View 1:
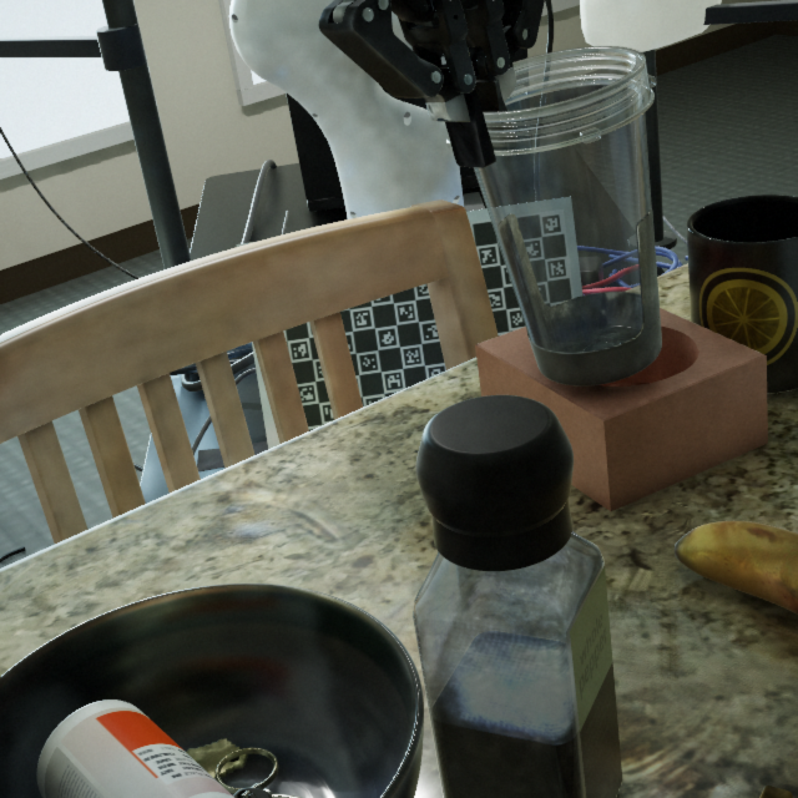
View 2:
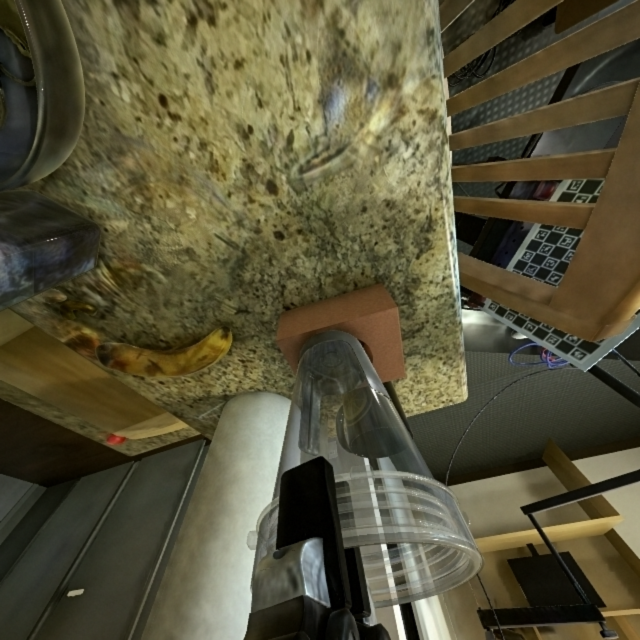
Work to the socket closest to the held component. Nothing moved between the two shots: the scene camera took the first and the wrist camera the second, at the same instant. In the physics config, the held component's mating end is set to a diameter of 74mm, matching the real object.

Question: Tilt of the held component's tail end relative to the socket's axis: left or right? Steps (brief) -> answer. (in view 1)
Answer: Leading end at (600, 357)
50 mm back along its center line: (584, 275)
If it were straight, that would be at (593, 273)
The difference has a component of 9.6 px left
At about 1.89 px/mm, that's 9.6 / 1.89 = 5.1 mm
Its tail end leans asin(5.1 / 50) = 6° that way, so its leading end points right
Answer: left

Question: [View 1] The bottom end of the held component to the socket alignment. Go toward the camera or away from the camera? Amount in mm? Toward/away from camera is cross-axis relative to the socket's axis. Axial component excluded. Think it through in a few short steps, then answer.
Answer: View 1: leading end at (600, 357), socket at (625, 353)
View 2: leading end at (331, 356), socket at (338, 363)
Let g be the gap along the axis, d the offset away from view 1's camera, and s the offset to the right in view 1
s ≈ -14.1 mm
In view 1 it looks -0.8 mm out along the axis: 0.9 g + 0.44 d = -0.8
In view 2 it looks -6.6 mm across the axis (right is positive): 0.89 d - 0.45 s = -6.6
Solving: g = 6.2 mm, d = -14.5 mm
Answer: away, 14.5 mm

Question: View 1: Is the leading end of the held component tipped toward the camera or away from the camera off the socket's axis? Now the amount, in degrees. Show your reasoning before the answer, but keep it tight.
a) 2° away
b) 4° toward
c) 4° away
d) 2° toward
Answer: Leading end at (600, 357)
50 mm back along its center line: (584, 275)
If it were straight, that would be at (593, 273)
The difference has a component of 1.0 px toward the camera
At about 0.71 px/mm, that's 1.0 / 0.71 = 1.4 mm
Its tail end leans asin(1.4 / 50) = 2° that way, so its leading end points away from the camera
Answer: a

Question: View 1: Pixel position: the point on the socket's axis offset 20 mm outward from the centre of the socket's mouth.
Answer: (623, 321)

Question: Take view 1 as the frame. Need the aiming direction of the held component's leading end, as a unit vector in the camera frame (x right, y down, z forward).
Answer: [0.24, 0.86, 0.45]

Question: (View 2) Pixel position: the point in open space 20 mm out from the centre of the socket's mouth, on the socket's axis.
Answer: (340, 376)

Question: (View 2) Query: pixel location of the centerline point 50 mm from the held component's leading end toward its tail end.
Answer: (336, 391)

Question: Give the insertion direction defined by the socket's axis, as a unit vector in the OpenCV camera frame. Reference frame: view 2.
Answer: [-0.05, -0.57, 0.82]

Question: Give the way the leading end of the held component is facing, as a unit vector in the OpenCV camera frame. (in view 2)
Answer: [-0.05, -0.48, 0.88]

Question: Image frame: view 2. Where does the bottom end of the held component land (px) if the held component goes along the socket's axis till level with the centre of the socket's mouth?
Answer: (330, 352)

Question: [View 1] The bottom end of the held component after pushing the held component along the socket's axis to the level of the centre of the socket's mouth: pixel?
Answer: (600, 367)
